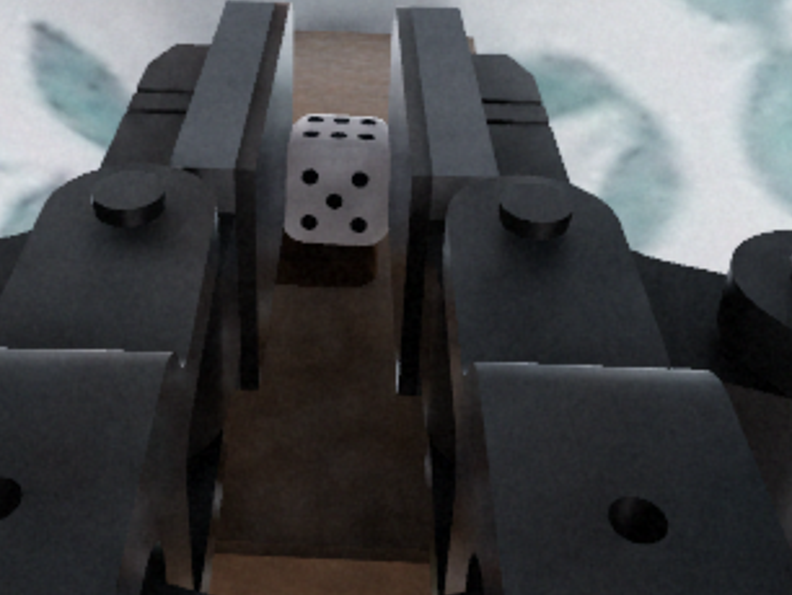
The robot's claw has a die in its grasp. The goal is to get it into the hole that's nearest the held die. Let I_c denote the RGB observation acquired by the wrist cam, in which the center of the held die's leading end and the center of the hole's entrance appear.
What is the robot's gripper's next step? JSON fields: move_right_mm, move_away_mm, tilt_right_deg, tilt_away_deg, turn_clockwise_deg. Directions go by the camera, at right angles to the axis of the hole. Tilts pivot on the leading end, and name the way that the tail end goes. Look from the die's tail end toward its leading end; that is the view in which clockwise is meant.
{"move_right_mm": -2.5, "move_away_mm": -0.1, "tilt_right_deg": 0, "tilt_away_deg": -9, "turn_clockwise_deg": -3}
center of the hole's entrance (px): (315, 247)
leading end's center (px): (337, 227)
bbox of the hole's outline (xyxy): [246, 210, 377, 289]
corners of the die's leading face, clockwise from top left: (293, 203), (389, 208), (385, 254), (280, 248)
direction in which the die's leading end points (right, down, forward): [-0.03, 0.93, 0.36]
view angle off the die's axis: 64 deg
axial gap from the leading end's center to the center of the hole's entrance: 0.28 cm
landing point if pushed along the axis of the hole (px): (336, 247)
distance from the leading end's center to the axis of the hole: 0.25 cm
